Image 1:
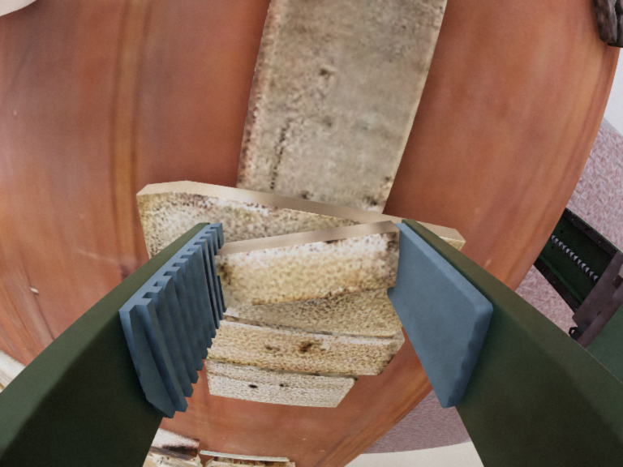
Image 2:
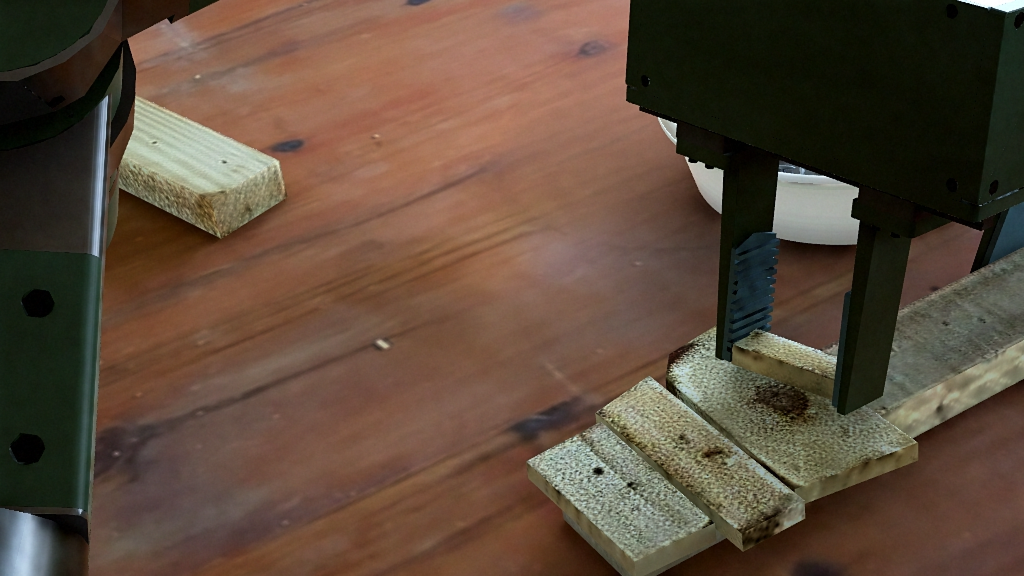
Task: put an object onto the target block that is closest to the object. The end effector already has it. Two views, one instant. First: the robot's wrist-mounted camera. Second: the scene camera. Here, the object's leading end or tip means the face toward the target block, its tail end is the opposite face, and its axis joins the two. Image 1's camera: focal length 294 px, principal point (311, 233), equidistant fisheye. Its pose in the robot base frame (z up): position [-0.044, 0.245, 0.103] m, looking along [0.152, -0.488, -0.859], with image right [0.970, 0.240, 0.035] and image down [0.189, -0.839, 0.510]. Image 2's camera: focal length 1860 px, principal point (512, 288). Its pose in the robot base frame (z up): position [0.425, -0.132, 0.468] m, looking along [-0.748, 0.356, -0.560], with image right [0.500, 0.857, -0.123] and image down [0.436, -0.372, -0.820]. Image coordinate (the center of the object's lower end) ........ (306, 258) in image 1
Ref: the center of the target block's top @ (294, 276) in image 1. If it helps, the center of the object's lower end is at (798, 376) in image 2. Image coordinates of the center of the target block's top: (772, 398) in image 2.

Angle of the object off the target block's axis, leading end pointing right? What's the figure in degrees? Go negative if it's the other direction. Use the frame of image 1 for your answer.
1
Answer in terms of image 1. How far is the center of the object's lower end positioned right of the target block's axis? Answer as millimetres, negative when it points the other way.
3.7
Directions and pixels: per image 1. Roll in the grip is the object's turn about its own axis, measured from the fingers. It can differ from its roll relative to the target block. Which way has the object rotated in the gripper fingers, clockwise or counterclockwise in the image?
Counterclockwise
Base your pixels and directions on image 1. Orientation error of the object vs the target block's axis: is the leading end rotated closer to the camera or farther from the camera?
farther
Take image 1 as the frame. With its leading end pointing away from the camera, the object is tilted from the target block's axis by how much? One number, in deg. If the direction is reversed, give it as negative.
10
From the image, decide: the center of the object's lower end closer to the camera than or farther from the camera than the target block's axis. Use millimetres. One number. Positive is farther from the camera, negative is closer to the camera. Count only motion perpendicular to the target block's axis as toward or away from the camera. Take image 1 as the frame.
-11.0
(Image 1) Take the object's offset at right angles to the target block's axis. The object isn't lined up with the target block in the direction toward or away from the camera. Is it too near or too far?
Too near
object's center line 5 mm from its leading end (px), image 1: (307, 266)
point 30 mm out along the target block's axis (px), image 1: (293, 352)
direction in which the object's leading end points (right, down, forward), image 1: [-0.03, -0.35, 0.93]
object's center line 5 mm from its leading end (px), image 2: (799, 364)
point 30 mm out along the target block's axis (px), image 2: (769, 334)
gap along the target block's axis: 5.5 mm
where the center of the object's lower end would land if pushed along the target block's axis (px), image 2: (799, 387)
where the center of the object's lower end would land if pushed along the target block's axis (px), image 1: (306, 247)
